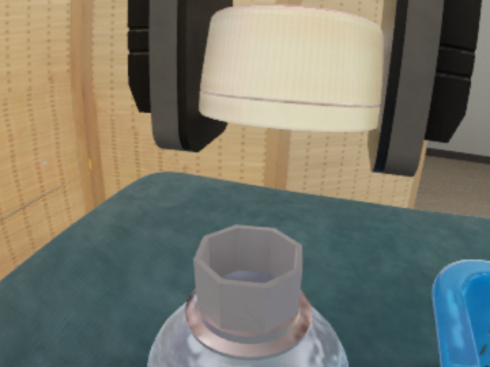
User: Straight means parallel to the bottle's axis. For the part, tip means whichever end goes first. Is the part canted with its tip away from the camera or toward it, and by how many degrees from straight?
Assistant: Tip toward the camera, 6°
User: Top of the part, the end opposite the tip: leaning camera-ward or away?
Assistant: Away
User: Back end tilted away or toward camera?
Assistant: away
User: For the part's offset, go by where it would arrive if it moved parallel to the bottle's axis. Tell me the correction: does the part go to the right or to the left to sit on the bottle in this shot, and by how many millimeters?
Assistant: To the left, 6.2 millimeters
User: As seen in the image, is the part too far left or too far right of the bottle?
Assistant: Too far right
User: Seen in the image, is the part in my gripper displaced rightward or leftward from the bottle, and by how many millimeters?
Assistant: Rightward, 6.2 mm
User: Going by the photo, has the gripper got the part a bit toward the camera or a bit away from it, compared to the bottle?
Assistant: A bit toward the camera, 7.0 mm.
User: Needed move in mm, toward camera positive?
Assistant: -7.0 mm
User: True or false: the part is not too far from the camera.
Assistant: True
